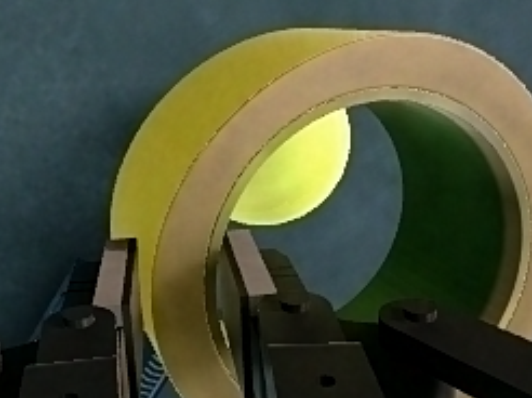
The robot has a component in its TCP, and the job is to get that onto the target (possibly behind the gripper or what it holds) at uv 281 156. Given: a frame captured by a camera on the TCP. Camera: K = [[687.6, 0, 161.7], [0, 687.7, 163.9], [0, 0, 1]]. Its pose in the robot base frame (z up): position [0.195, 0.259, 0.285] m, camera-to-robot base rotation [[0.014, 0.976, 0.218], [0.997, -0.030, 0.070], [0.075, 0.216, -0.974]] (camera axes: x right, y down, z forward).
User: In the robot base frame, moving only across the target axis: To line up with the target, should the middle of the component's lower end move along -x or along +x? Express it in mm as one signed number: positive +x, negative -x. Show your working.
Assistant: Move right ≈ 5.8 mm, along [0.01, 1.00, 0.00]
Move toward the bottom of the picture ≈ -8.9 mm, along [1.00, -0.01, 0.00]
x: 5.8 × 0.01 + -8.9 × 1.0 = -8.8 mm
So: -8.8

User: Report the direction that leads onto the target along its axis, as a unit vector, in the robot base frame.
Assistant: [0.00, 0.00, -1.00]

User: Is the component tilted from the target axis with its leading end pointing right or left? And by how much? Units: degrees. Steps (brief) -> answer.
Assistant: Leading end at [286, 208]
30 mm back along its center line: [336, 240]
If it were straight, that would be at [317, 242]
The difference has a component of 19.5 px right
At about 3.93 px/mm, that's 19.5 / 3.93 = 5.0 mm
Its back end leans asin(5.0 / 30) = 10° that way, so its leading end points left
So: 10 degrees left

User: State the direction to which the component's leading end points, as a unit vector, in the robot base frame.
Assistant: [0.00, -0.17, -0.99]

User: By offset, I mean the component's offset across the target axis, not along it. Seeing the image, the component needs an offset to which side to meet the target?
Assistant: The right

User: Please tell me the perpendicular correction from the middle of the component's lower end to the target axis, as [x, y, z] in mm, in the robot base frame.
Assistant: [-8.8, 5.9, 0.0]

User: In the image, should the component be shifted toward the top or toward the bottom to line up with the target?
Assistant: Toward the top

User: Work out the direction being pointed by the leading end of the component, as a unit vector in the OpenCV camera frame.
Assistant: [-0.24, -0.20, 0.95]

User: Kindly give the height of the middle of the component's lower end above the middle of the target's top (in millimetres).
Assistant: 31.2

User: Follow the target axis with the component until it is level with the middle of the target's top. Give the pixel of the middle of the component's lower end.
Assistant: [263, 182]
